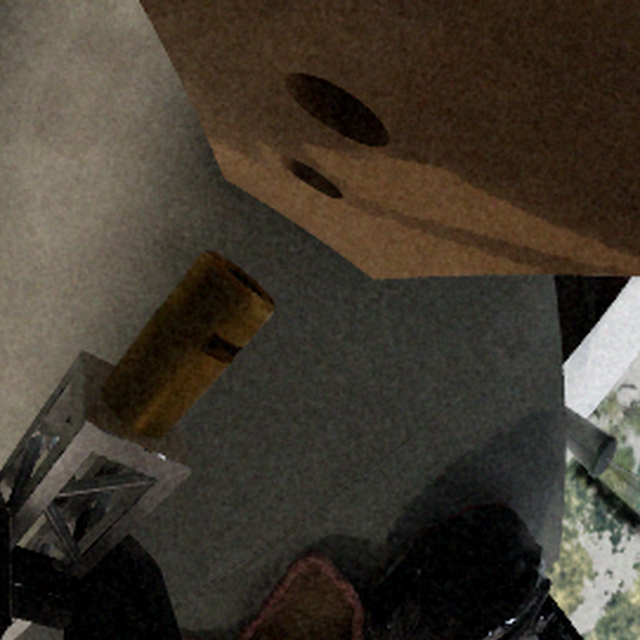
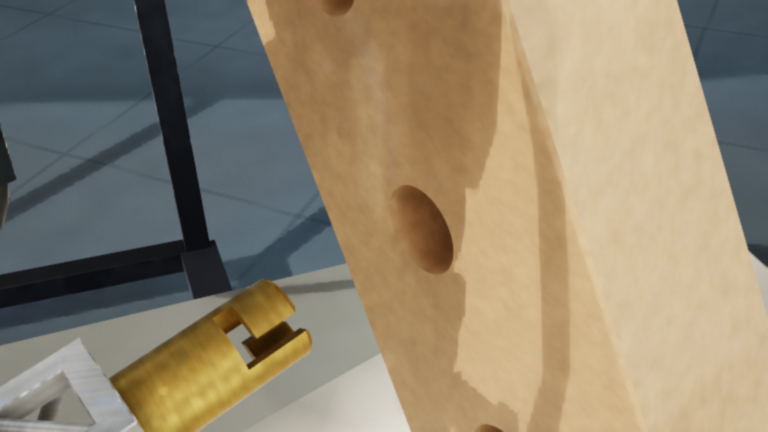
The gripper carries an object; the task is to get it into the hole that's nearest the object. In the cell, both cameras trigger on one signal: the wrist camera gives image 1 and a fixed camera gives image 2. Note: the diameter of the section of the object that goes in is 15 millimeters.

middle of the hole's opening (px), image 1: (336, 110)
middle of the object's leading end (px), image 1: (242, 277)
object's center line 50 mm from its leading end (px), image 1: (79, 475)
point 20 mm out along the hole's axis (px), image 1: (273, 210)
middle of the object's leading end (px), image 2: (288, 313)
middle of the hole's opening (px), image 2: (420, 230)
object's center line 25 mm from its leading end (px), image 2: (160, 400)
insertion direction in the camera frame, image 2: [0.78, -0.39, 0.50]
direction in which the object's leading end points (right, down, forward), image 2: [0.78, -0.51, 0.37]
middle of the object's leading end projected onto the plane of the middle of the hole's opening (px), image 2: (428, 239)
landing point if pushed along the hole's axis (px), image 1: (343, 119)
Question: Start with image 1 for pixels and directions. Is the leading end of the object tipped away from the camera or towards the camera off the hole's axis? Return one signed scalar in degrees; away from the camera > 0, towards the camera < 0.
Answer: -8
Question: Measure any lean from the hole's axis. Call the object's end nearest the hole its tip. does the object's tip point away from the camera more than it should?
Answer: no
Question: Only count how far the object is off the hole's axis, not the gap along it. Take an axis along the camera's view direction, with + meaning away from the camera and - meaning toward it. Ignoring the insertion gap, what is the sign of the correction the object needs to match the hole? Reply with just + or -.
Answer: -
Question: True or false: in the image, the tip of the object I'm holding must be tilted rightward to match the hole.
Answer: False
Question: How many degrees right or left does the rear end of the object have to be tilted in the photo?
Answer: 6° right.
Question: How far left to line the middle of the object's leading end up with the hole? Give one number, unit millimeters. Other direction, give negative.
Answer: 1.6
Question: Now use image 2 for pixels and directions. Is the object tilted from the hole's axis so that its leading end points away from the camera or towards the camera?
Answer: towards
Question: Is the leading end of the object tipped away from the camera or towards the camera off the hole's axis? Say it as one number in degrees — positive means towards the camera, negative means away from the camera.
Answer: 8
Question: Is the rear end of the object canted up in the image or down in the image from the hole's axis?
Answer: down
